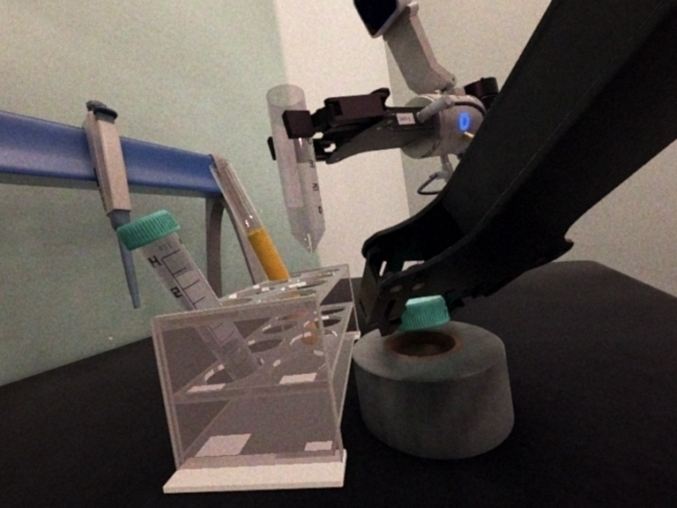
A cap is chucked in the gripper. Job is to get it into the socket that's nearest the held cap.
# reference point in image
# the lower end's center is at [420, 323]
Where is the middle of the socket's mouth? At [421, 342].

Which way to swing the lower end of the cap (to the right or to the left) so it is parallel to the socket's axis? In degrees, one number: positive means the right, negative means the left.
-5

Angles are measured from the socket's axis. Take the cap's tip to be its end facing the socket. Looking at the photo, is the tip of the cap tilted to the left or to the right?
To the right.

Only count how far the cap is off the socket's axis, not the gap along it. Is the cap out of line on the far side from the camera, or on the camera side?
On the far side from the camera, 14 mm.

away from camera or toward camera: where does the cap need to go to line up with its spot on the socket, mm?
toward camera, 14 mm

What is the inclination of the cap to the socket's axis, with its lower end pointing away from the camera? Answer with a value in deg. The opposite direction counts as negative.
-9
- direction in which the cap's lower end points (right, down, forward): [0.20, 0.97, -0.14]
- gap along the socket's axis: 6 mm
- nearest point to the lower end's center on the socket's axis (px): [419, 331]
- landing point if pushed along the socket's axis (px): [421, 333]
